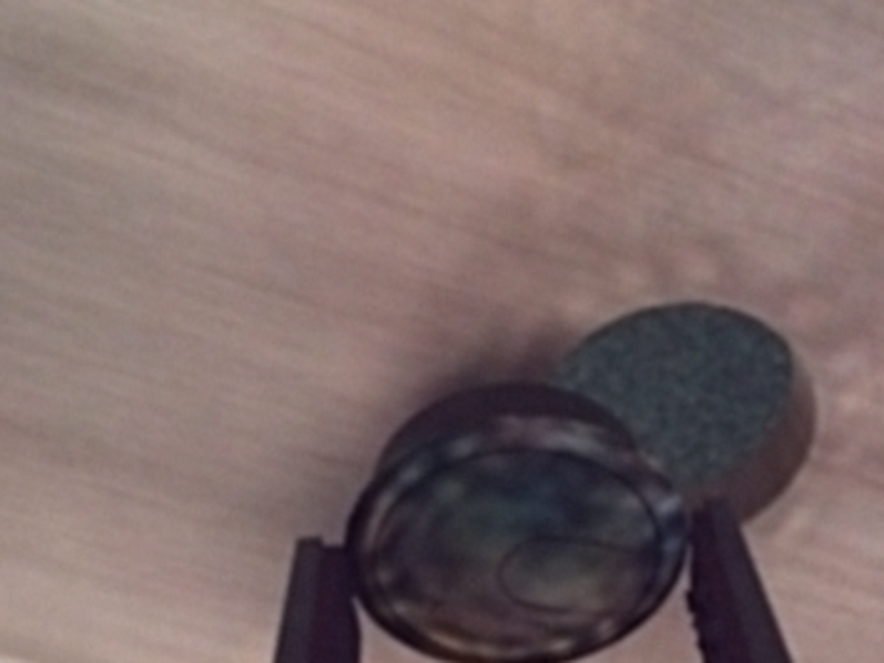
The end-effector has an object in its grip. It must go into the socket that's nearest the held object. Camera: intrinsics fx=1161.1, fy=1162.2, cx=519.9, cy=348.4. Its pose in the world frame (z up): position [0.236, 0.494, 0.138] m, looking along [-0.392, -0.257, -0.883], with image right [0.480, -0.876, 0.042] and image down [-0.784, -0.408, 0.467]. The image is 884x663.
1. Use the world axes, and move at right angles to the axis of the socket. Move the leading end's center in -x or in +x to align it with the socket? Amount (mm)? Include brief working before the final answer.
Move right ≈ 27.0 mm, along [0.63, -0.78, 0.00]
Move away from the camera ≈ 0.1 mm, along [-0.78, -0.63, 0.00]
x: 27.0 × 0.63 + 0.1 × -0.78 = 16.9 mm
So: +x, 16.9 mm

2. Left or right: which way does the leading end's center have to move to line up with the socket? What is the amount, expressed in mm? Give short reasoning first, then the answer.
Leading end at x=510, y=493, socket at x=676, y=431
Gap along the axis ≈ 9.4 mm
Pushed straight in, it lands at x=508, y=459
Its miss has a component of 170.3 px left
Scale that way ≈ 6.31 px/mm
Offset = 170.3 / 6.31 = 27.0 mm
So: right, 27.0 mm

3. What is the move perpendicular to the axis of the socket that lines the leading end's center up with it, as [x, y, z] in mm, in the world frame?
[16.8, -21.1, 0.0]

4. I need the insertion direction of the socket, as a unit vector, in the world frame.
[0.00, 0.00, -1.00]

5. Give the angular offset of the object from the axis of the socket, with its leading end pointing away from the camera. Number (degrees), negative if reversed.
-6

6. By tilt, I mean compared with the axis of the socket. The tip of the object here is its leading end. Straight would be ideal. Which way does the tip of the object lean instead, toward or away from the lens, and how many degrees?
Toward the lens, 6°
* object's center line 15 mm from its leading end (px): x=516, y=564
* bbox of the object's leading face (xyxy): [370, 380, 648, 592]
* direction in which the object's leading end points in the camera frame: [-0.06, -0.56, 0.82]
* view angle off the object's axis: 41°
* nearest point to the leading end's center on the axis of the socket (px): x=686, y=464
